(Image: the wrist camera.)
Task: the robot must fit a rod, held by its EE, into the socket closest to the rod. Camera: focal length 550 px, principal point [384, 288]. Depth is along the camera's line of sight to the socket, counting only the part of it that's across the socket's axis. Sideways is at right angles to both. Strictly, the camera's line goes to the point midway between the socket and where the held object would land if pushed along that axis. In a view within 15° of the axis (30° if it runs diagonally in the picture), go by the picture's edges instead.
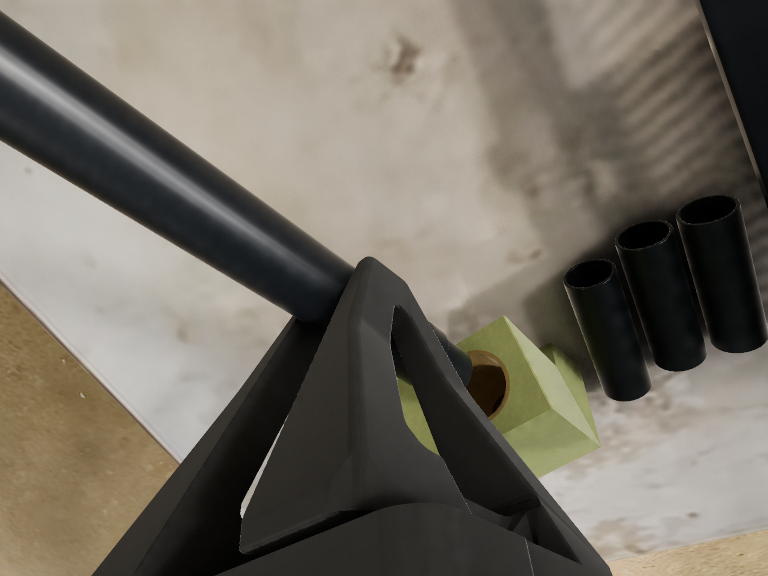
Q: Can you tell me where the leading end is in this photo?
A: [450, 374]
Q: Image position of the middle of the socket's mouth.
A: [472, 387]
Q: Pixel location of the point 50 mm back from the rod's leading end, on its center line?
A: [323, 290]
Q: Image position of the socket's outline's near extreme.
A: [500, 405]
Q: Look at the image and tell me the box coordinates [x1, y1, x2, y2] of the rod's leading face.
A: [429, 349, 472, 399]
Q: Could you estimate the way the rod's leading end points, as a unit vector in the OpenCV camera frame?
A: [0.66, 0.48, 0.57]
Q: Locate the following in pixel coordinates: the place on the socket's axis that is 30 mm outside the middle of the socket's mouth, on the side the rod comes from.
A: [421, 353]
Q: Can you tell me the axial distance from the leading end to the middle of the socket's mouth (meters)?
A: 0.0068 m
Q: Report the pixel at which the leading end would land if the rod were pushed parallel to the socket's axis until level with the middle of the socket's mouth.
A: [461, 381]
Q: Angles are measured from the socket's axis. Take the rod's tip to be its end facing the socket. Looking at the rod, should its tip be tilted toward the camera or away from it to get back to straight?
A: away
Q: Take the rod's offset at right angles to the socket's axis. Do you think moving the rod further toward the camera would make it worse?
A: No
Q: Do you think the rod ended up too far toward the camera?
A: No
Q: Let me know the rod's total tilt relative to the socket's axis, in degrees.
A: 12°
